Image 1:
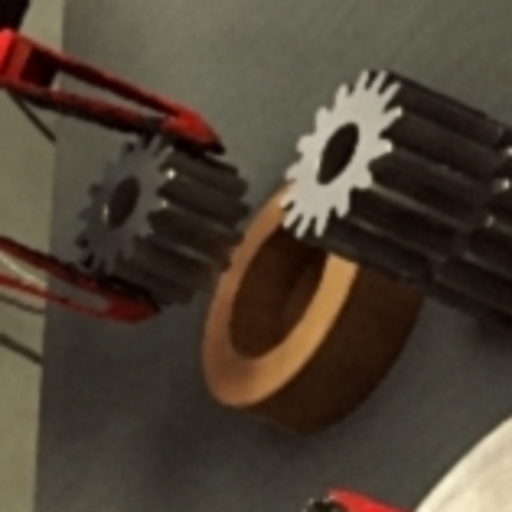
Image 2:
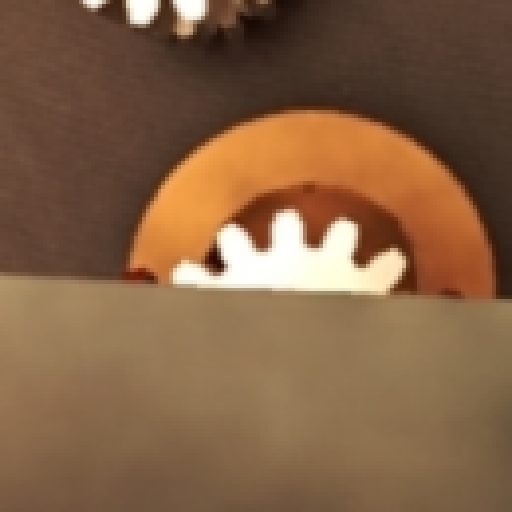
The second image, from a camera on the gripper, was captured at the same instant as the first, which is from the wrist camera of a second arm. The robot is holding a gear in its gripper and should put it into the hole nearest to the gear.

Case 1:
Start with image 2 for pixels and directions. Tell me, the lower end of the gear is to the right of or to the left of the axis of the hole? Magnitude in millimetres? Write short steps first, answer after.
Leading end at x=291, y=344, hole at x=312, y=299
Gap along the axis ≈ 24.4 mm
Pushed straight in, it lands at x=292, y=314
Its miss has a component of 19.6 px to the left
Scale that way ≈ 5.21 px/mm
Offset = 19.6 / 5.21 = 3.8 mm
Answer: 3.8 mm left
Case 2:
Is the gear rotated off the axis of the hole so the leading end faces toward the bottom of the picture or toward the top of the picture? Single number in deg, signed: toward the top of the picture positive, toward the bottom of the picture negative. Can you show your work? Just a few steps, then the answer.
Leading end at x=291, y=344
10 mm back along its center line: x=293, y=350
If it were straight, that would be at x=291, y=360
The difference has a component of 9.3 px toward the top of the picture
At about 6.24 px/mm, that's 9.3 / 6.24 = 1.5 mm
Its rear end leans asin(1.5 / 10) = 9° that way, so its leading end points toward the bottom of the picture
Answer: -9
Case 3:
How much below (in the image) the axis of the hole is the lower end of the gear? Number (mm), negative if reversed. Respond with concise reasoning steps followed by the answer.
Leading end at x=291, y=344, hole at x=312, y=299
Gap along the axis ≈ 24.4 mm
Pushed straight in, it lands at x=292, y=314
Its miss has a component of 14.7 px toward the bottom of the picture
Scale that way ≈ 5.1 px/mm
Offset = 14.7 / 5.1 = 2.9 mm
Answer: 2.9
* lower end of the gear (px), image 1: x=198, y=236
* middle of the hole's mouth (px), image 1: x=277, y=284
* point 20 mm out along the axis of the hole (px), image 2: x=314, y=322
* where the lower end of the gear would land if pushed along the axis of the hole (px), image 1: x=277, y=271
